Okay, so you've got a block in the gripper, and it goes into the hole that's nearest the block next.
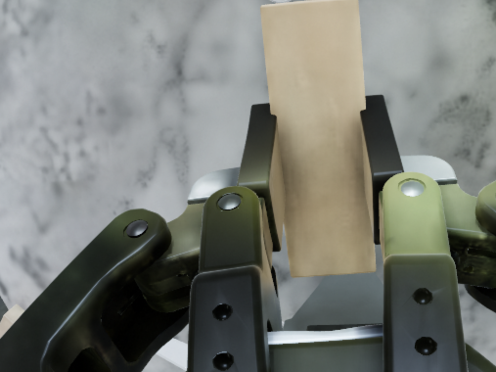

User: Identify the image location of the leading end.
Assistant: (333,264)
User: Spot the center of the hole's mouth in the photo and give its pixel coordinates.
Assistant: (347,338)
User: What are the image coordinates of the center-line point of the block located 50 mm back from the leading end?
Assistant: (318,97)
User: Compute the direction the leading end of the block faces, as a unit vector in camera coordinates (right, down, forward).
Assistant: [0.07, 0.94, 0.33]
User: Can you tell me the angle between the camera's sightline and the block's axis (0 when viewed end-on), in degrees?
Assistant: 62.5°
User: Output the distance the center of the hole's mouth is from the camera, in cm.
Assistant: 16.9 cm
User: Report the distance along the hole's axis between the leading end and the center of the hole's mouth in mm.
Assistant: 27.0 mm
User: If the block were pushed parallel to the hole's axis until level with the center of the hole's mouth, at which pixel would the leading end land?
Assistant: (338,339)
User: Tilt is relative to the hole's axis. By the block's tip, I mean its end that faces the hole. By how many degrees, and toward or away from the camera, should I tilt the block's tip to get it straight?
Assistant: 2.9 degrees, toward the camera.
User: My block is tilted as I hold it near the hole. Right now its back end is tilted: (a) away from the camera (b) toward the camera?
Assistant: b
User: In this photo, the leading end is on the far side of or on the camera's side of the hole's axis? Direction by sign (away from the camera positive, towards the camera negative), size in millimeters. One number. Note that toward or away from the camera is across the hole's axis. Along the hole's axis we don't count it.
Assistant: -0.4
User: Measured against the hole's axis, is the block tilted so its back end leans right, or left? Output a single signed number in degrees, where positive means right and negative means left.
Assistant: -1.3
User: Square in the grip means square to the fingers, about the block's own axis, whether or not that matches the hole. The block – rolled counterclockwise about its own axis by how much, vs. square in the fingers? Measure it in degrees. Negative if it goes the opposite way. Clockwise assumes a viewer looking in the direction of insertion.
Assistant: -1.5
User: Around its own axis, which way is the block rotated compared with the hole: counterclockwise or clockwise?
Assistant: Counterclockwise
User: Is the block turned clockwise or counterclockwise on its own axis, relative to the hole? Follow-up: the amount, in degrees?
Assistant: Counterclockwise, 2.6°
